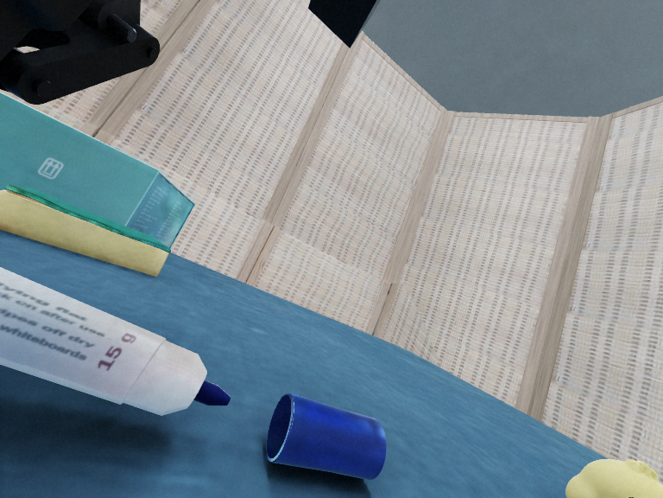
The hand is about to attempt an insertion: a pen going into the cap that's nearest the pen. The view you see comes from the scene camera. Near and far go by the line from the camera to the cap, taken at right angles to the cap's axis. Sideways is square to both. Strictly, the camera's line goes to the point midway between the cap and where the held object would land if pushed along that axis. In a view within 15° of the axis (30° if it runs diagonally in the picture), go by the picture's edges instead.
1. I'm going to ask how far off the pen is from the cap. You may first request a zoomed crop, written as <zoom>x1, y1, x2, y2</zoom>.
<zoom>50, 198, 350, 498</zoom>
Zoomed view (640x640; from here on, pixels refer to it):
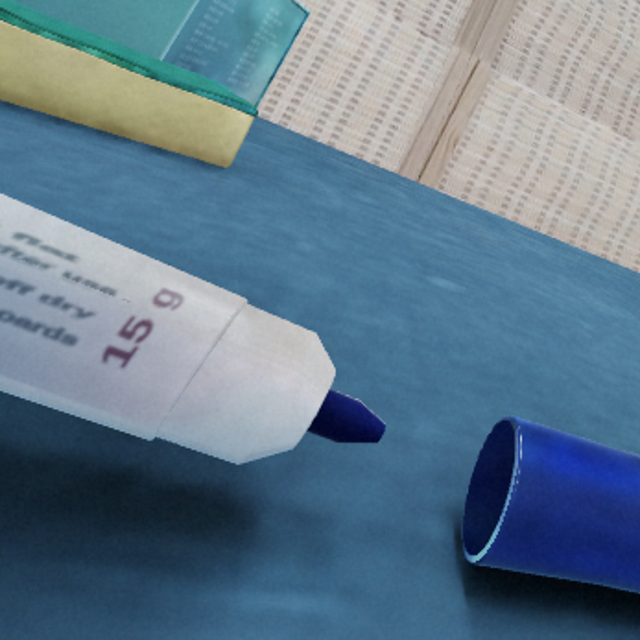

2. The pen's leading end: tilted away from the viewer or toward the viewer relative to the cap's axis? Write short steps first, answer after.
If it were straight, the pen would be seen about 80° from end-on
It's seen about 77° from end-on
Its rear end leans 80 - 77 = 3° toward the viewer, so its leading end points away from the viewer
Answer: away

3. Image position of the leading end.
[381, 433]

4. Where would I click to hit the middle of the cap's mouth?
[488, 483]

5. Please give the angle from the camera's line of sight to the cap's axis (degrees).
70

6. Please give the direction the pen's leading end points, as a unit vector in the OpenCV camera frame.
[0.80, 0.53, 0.29]

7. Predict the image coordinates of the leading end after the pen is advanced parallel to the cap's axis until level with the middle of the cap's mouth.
[497, 463]

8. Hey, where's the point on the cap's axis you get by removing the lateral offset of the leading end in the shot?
[371, 454]
